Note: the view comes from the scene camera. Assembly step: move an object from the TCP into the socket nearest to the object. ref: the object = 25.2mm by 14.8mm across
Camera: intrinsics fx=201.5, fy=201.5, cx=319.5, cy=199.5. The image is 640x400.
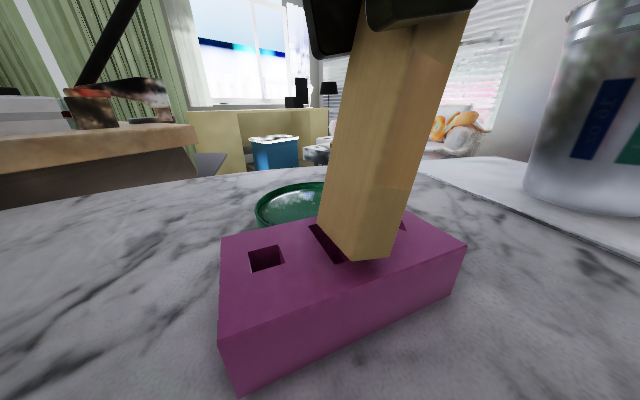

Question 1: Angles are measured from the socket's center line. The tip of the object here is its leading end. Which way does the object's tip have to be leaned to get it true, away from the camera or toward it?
Away
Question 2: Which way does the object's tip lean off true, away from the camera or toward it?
Toward
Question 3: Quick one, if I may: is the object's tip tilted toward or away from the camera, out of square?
Toward
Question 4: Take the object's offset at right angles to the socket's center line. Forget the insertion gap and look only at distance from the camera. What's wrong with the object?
Too close to the camera.
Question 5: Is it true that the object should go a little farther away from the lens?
Yes
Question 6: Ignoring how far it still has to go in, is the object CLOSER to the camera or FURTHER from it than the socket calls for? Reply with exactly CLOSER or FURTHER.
CLOSER
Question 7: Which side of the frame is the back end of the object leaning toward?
Right
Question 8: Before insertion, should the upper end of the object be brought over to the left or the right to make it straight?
left
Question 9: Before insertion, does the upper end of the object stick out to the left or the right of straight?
right
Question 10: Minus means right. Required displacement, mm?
4.1 mm
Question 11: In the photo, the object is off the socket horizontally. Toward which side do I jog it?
The left side
